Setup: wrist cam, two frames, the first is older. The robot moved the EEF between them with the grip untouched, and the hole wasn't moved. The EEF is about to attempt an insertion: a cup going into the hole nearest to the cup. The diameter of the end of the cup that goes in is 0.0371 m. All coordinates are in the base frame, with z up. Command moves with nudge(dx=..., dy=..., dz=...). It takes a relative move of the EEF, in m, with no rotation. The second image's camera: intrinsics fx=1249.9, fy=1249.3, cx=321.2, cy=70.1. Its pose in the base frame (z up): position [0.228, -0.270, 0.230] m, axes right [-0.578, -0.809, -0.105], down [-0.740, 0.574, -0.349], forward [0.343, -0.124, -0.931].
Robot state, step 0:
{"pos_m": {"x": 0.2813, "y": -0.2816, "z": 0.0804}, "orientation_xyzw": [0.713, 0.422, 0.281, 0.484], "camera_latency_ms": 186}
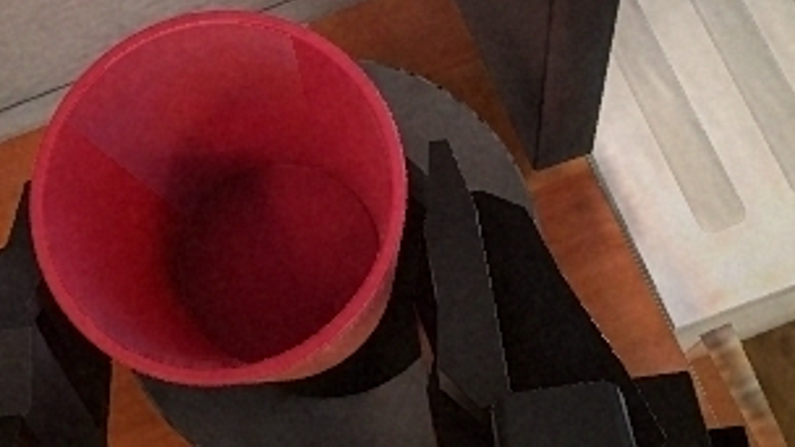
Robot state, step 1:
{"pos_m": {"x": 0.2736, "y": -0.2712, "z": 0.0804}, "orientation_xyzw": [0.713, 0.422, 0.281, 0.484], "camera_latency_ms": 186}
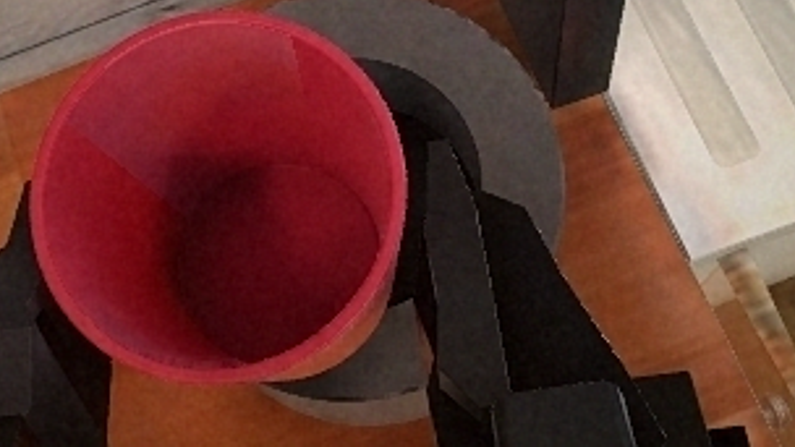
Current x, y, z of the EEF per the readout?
{"x": 0.2736, "y": -0.2712, "z": 0.0804}

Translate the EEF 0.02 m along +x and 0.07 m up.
nudge(dx=0.0200, dy=0.0000, dz=0.0700)

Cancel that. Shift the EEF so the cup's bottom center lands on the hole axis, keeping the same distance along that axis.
nudge(dx=0.0055, dy=-0.0160, dz=0.0000)
